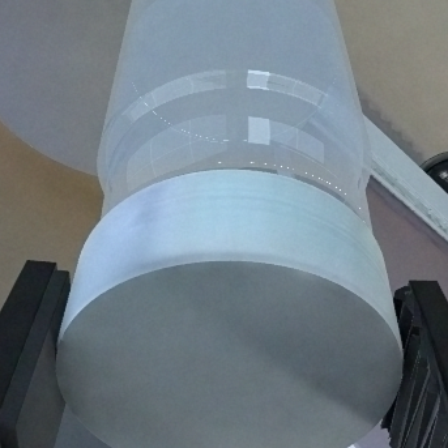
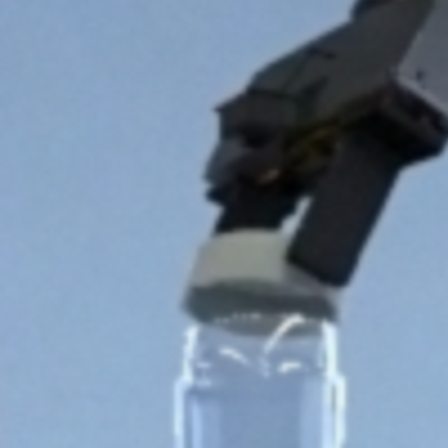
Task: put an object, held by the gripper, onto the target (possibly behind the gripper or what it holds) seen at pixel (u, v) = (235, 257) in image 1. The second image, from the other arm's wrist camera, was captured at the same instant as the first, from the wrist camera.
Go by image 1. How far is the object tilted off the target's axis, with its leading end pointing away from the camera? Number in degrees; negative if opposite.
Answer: +13.8
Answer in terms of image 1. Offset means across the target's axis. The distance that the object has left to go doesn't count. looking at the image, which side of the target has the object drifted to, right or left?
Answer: left
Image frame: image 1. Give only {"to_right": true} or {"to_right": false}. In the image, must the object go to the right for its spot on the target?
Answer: {"to_right": true}
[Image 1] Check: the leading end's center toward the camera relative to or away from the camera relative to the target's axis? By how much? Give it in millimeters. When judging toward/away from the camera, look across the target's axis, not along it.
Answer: Toward, 0.5 mm
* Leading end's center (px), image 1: [231, 297]
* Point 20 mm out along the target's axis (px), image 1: [236, 331]
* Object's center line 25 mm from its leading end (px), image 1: [230, 385]
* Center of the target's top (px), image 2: [261, 332]
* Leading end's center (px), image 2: [260, 310]
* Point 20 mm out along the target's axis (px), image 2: [261, 293]
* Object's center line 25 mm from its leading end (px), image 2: [271, 266]
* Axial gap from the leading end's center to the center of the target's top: 11.5 mm
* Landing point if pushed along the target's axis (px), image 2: [260, 333]
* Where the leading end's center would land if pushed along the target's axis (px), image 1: [230, 255]
